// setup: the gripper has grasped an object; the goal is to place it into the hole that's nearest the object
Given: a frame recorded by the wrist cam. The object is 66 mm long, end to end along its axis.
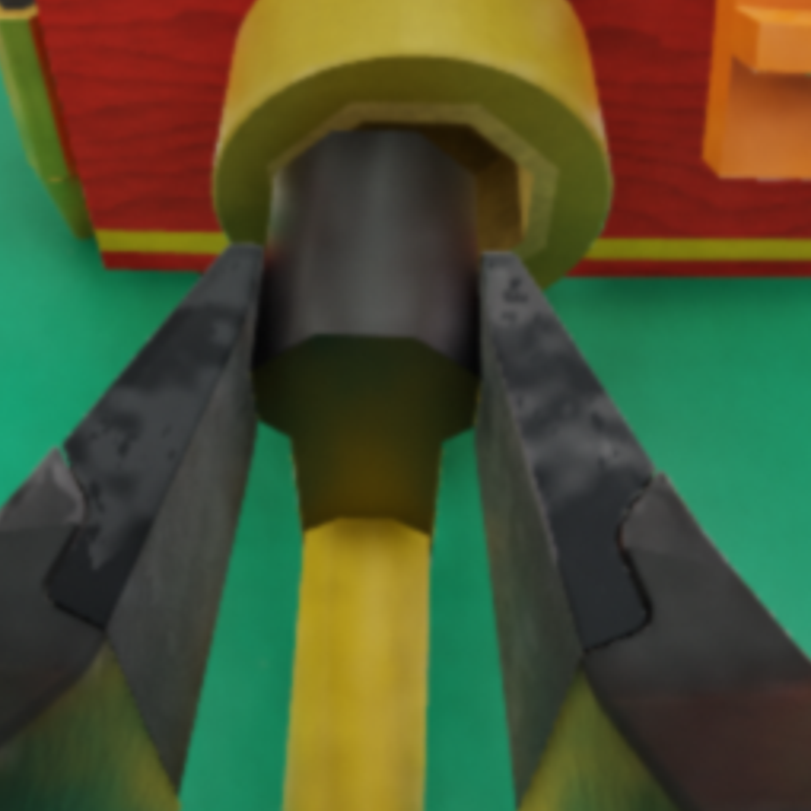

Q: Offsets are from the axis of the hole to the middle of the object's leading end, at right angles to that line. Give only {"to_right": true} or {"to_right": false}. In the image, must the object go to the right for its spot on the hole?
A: {"to_right": true}
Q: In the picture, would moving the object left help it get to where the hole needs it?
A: No
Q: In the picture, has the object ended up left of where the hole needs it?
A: Yes
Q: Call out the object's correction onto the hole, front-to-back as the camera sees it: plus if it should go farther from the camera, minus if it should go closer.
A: +4.1 mm
